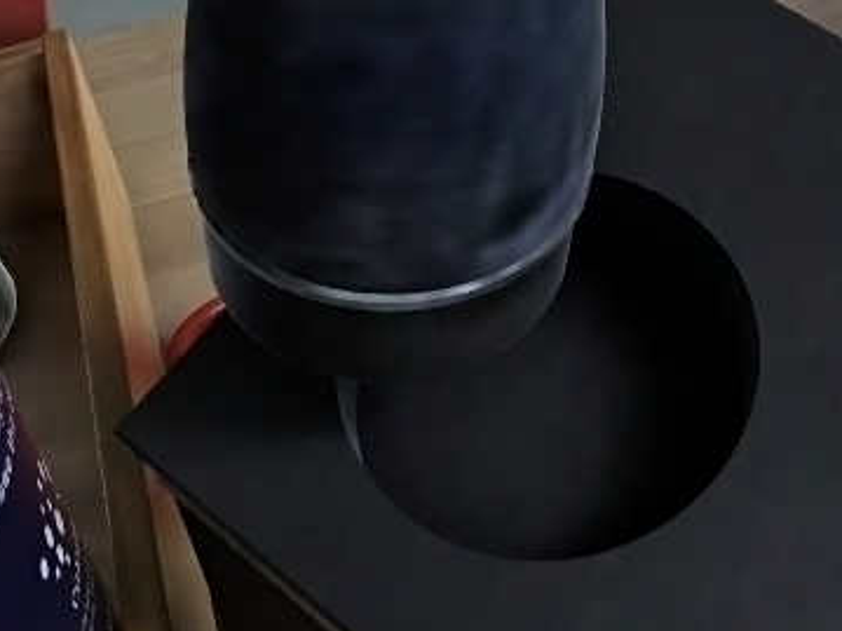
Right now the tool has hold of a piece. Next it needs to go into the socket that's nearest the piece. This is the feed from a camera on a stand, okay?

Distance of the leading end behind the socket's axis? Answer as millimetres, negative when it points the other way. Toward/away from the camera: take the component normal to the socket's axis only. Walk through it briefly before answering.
Leading end at (384, 245), socket at (539, 357)
Gap along the axis ≈ 7.4 mm
Pushed straight in, it lands at (393, 275)
Its miss has a component of 110.9 px away from the viewer
Scale that way ≈ 7.54 px/mm
Offset = 110.9 / 7.54 = 14.7 mm
So: 14.7

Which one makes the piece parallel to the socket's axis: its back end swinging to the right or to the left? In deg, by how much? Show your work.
Leading end at (384, 245)
20 mm back along its center line: (389, 105)
If it were straight, that would be at (357, 150)
The difference has a component of 39.0 px to the right
At about 9.71 px/mm, that's 39.0 / 9.71 = 4.0 mm
Its back end leans asin(4.0 / 20) = 12° that way, so its leading end points to the left
So: Left, 12 deg

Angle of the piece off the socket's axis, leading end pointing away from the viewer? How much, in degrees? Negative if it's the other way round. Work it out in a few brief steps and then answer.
If it were straight, the piece would be seen about 30° from end-on
It's seen about 45° from end-on
Its back end leans 45 - 30 = 15° away from the viewer, so its leading end points toward the viewer
So: -15
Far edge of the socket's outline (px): (502, 174)
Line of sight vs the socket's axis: 24 deg
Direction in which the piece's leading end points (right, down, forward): [0.03, 0.52, 0.85]
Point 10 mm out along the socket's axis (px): (536, 320)
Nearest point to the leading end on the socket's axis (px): (537, 330)
